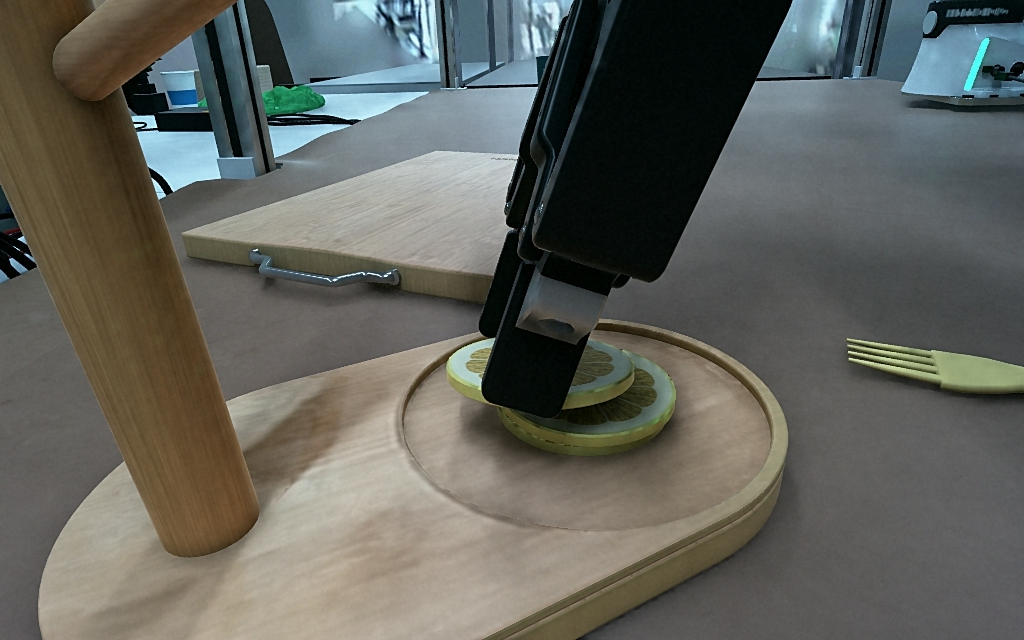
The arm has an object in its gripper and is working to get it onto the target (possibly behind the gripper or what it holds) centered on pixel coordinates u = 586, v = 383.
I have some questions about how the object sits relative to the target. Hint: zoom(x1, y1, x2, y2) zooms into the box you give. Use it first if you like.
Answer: zoom(300, 140, 800, 640)
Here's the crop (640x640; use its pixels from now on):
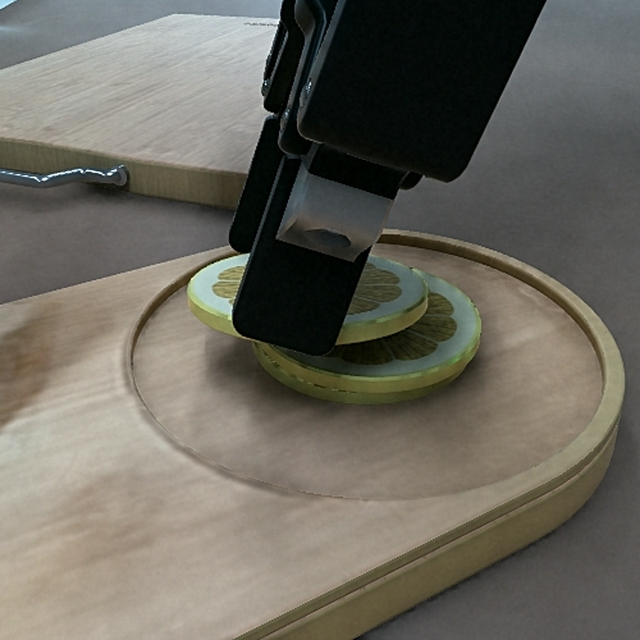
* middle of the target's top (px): (366, 312)
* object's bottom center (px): (307, 298)
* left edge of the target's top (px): (255, 310)
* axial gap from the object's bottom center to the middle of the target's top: 10.0 mm
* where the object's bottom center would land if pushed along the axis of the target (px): (307, 333)
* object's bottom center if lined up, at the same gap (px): (367, 278)
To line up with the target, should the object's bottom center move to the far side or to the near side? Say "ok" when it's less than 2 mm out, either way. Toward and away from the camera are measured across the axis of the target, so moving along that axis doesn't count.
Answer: far side
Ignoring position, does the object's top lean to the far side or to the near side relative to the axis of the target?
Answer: far side
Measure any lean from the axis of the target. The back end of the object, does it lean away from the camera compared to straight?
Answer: Yes
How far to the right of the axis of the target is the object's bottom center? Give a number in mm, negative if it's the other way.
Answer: -15.1
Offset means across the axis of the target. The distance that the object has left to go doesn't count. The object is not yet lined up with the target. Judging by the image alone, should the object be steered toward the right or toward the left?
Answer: Toward the right
